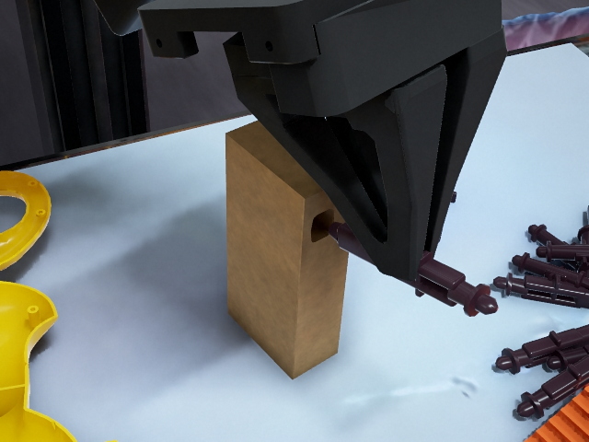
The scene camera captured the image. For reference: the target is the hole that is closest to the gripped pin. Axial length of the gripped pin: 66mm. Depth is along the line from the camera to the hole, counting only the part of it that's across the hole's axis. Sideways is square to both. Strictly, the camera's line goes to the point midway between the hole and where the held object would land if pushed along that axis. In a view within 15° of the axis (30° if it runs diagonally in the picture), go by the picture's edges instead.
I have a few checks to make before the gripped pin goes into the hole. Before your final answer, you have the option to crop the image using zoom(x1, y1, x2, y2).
zoom(280, 180, 380, 280)
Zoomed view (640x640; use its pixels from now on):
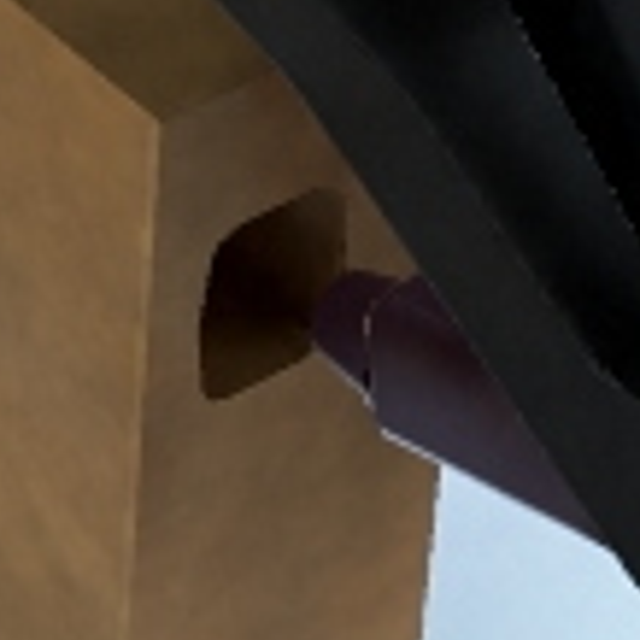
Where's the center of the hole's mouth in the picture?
(272, 293)
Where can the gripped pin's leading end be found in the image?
(343, 310)
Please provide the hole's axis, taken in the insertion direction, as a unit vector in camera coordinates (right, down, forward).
[-0.62, -0.53, 0.58]
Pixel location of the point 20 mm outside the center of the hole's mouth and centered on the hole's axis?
(516, 497)
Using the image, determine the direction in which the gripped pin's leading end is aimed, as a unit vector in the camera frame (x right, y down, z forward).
[-0.70, -0.36, 0.61]
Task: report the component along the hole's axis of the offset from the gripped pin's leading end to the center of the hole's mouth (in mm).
4.8 mm
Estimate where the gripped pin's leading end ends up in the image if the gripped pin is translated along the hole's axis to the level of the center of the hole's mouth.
(286, 263)
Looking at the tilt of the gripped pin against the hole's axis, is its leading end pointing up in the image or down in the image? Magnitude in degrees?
Down, 11°
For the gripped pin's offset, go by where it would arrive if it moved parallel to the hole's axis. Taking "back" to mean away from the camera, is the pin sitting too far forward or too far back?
too far forward
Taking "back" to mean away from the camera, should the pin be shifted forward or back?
back
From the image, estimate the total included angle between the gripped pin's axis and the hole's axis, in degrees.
11°
